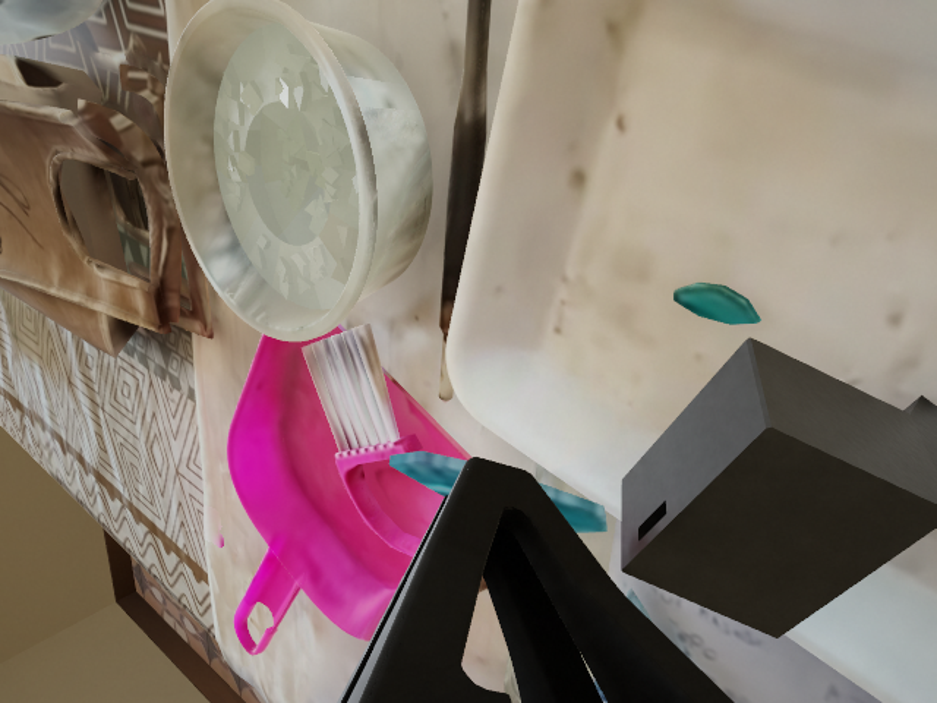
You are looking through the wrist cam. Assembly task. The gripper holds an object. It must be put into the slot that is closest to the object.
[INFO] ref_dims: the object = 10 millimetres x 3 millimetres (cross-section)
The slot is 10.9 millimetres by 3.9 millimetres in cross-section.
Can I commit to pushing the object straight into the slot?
No. Swing the object's rear end 6° up in the image and 7° away from the camera, pivoting on its leading end. Turn it 5° clockwise, as seen from its rear end. Shift the object 4.5 mm up in the image and 6.3 mm toward the camera. Then guide it straight in.
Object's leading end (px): (607, 524)
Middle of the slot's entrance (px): (651, 521)
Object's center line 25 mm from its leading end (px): (505, 493)
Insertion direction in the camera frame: [0.90, 0.41, 0.11]
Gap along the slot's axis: 6.3 mm
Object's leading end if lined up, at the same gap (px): (626, 509)
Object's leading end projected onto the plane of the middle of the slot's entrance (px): (632, 535)
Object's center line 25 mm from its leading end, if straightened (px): (506, 480)
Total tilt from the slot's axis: 9°
